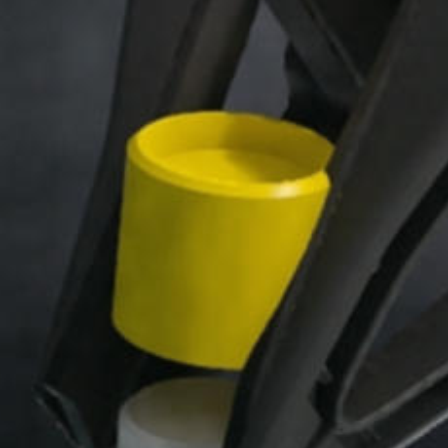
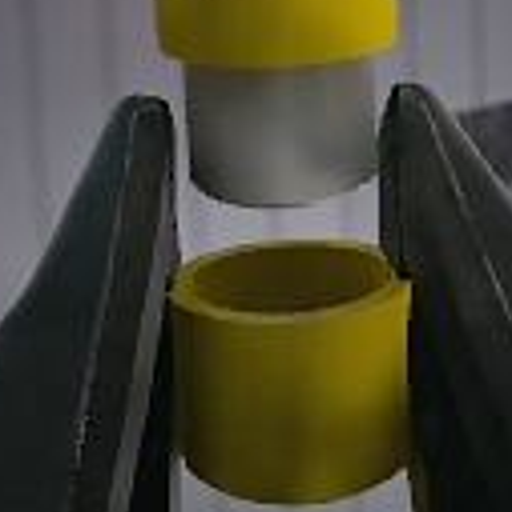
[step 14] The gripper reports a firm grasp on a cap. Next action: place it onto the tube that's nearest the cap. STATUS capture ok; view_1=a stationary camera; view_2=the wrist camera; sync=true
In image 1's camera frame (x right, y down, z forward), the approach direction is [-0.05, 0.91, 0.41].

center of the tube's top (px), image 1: [201, 410]
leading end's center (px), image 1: [220, 324]
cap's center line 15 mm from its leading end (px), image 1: [232, 207]
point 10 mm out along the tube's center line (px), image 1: [204, 334]
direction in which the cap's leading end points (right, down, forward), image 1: [-0.10, 0.93, 0.36]
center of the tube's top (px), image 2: [284, 180]
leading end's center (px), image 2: [289, 276]
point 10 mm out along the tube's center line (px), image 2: [288, 263]
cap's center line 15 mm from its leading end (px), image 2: [297, 396]
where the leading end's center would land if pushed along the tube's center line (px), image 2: [284, 189]
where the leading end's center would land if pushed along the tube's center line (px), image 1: [218, 402]

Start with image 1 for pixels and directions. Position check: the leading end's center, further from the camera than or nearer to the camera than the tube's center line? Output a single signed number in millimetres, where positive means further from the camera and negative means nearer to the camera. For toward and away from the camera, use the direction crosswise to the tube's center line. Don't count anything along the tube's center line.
2.3

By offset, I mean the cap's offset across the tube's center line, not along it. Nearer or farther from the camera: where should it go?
nearer

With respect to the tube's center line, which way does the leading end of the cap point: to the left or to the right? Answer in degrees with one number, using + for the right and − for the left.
-3

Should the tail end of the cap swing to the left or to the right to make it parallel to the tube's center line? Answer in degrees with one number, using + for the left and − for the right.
3

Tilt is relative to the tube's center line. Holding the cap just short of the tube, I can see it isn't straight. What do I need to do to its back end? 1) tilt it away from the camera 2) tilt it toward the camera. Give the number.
2

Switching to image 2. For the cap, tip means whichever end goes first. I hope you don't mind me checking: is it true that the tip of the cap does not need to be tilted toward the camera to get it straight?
No
